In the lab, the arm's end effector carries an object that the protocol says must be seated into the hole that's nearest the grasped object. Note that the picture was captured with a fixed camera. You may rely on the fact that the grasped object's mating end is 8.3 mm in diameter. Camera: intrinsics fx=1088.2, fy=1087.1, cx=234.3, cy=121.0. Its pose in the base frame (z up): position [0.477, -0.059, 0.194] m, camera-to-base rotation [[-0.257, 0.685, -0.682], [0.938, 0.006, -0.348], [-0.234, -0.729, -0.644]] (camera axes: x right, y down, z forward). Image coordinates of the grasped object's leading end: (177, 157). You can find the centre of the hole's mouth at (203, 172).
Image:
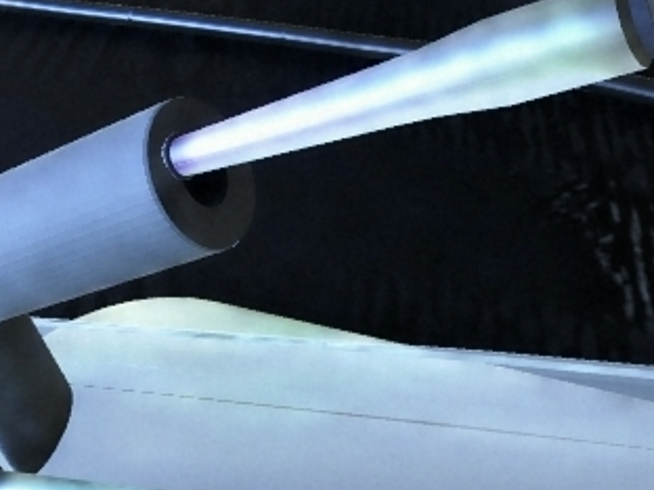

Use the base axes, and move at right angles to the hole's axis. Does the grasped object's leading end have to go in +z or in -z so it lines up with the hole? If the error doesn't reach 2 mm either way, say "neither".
-z
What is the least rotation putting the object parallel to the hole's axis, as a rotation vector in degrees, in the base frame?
[4, -1, 1]
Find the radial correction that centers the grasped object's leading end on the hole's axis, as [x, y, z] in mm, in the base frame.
[-5.7, 3.2, -6.8]
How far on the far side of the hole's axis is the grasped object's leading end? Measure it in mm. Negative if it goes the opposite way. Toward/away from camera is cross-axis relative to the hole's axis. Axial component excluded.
-9
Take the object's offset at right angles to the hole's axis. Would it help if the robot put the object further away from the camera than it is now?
Yes
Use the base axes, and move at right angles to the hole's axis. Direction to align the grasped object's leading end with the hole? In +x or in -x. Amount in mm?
-x, 6 mm
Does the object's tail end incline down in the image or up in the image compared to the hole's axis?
down
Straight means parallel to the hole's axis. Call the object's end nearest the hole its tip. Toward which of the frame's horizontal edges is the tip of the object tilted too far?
Toward the top edge
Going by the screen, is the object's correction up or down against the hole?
The correction is down on the screen.
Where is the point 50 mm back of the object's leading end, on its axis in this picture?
(547, 48)
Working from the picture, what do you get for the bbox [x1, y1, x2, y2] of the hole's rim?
[178, 137, 227, 207]
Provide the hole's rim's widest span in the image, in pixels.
73 px
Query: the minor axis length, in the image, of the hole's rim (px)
45 px
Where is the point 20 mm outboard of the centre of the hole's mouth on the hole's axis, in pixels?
(320, 128)
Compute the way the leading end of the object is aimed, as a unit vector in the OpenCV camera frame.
[-0.78, 0.24, 0.57]
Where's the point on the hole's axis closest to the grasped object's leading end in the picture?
(225, 164)
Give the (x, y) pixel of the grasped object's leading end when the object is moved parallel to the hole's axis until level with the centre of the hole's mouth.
(155, 166)
